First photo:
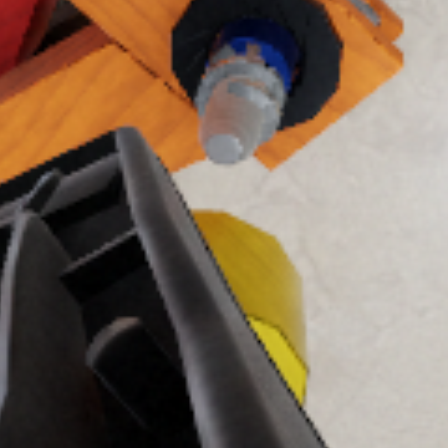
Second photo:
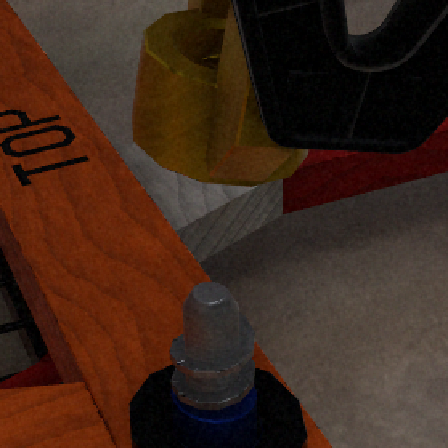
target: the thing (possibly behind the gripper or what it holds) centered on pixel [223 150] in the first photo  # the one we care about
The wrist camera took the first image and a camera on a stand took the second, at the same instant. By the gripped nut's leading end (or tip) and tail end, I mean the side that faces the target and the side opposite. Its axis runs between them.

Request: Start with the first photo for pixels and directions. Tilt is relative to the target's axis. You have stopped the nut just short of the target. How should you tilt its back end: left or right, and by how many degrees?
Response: Left, 8.1°
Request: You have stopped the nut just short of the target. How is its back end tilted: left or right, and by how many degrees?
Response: Right, 8.1°
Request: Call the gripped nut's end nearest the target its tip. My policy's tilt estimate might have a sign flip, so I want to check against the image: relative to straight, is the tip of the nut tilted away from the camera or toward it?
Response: The tip is tilted away from the camera.
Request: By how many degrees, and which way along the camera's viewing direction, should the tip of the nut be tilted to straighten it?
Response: 6.1° toward the camera
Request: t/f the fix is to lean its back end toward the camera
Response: false
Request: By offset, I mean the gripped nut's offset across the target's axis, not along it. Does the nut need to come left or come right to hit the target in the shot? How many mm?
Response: Left, 2 mm
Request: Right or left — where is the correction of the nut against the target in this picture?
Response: Left
